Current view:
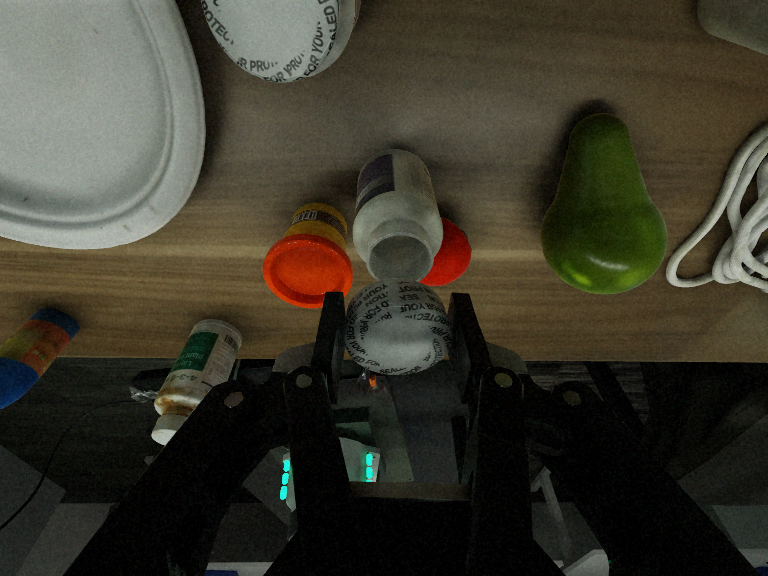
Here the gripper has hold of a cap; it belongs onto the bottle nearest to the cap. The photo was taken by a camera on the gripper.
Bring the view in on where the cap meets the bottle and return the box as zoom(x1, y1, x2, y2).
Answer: zoom(310, 210, 490, 390)
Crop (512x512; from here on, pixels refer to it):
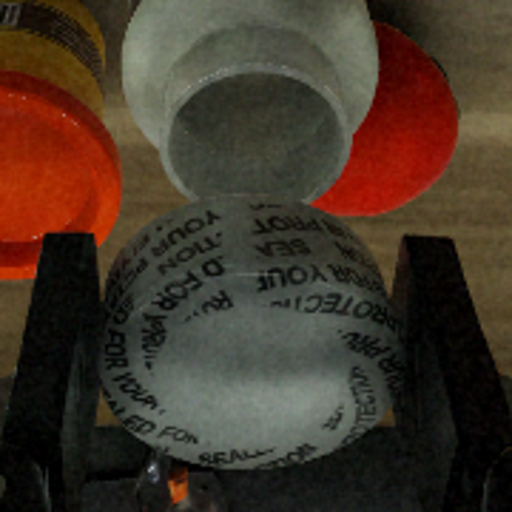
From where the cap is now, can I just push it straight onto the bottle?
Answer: No. Shift the cap 0.4 cm right and 0.2 cm closer to the camera. Then slide it straight on.
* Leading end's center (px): (240, 292)
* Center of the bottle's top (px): (255, 146)
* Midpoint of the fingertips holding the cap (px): (246, 274)
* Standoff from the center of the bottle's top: 3.1 cm
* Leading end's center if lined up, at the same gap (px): (264, 280)
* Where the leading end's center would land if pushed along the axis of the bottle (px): (234, 157)
